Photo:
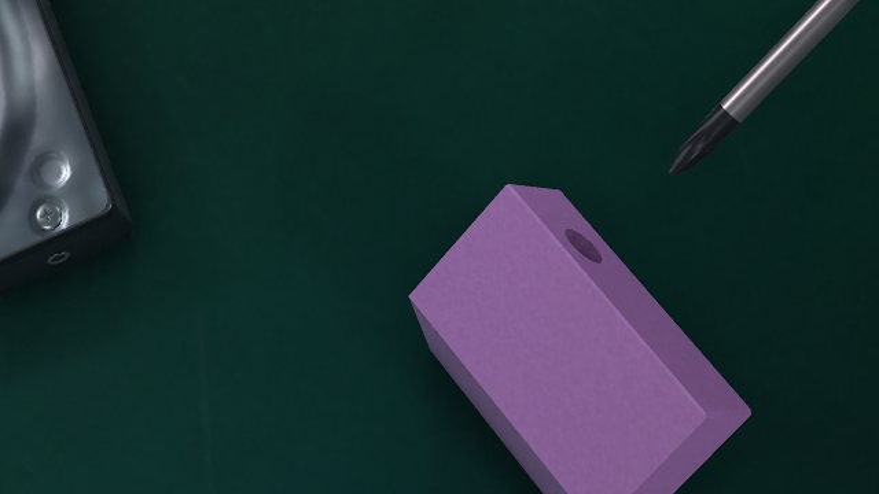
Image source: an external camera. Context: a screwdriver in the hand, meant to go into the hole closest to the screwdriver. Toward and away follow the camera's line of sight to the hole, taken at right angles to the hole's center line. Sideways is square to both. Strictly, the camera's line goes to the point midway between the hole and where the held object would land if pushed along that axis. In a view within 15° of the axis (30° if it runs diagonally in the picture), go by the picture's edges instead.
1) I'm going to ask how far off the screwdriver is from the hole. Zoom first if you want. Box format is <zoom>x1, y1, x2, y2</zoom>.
<zoom>520, 10, 850, 340</zoom>
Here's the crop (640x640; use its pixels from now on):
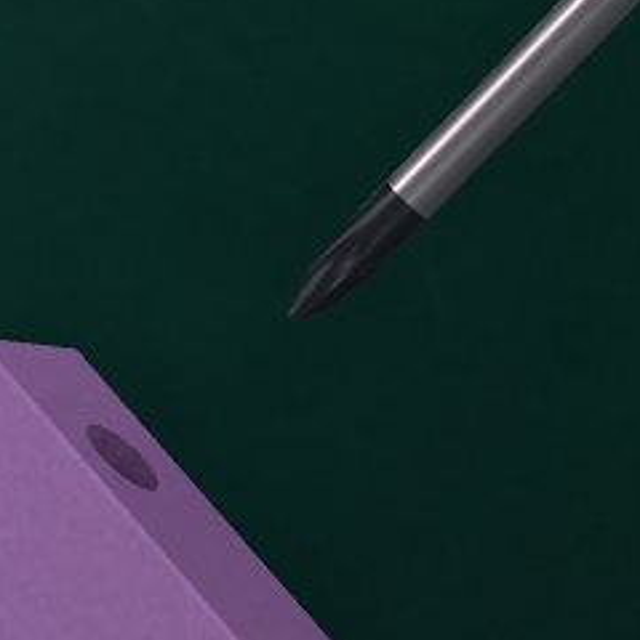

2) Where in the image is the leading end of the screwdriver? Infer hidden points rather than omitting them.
x=292, y=317

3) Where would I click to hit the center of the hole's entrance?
x=122, y=457

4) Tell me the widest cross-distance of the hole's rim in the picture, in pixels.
93 px

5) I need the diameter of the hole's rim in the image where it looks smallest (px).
29 px

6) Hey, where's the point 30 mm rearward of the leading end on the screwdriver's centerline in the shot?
x=542, y=63

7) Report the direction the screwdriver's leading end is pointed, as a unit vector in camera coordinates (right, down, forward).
[-0.67, 0.70, 0.24]

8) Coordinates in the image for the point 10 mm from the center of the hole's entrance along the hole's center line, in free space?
x=196, y=376

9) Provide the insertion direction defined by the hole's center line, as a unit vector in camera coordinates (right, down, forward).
[-0.62, 0.70, 0.35]

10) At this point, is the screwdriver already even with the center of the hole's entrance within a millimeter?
no

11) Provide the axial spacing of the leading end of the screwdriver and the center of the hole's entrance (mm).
20.7 mm

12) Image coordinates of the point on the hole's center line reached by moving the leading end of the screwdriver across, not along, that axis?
x=276, y=289

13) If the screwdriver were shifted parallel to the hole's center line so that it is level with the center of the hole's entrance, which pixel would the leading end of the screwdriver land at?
x=137, y=486

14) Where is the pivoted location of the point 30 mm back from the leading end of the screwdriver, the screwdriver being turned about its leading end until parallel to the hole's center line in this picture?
x=529, y=58

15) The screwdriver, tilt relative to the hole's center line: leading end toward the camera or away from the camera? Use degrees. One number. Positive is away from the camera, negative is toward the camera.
-7

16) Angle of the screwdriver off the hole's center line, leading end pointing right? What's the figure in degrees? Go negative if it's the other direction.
-2

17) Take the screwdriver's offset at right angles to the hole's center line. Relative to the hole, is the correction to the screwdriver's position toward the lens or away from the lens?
Away from the lens

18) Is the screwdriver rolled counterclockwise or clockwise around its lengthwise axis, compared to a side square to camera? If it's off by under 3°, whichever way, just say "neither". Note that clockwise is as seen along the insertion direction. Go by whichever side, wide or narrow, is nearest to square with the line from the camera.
clockwise

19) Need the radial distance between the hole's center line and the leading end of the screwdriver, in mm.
4.4 mm

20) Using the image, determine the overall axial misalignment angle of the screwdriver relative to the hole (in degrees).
7°
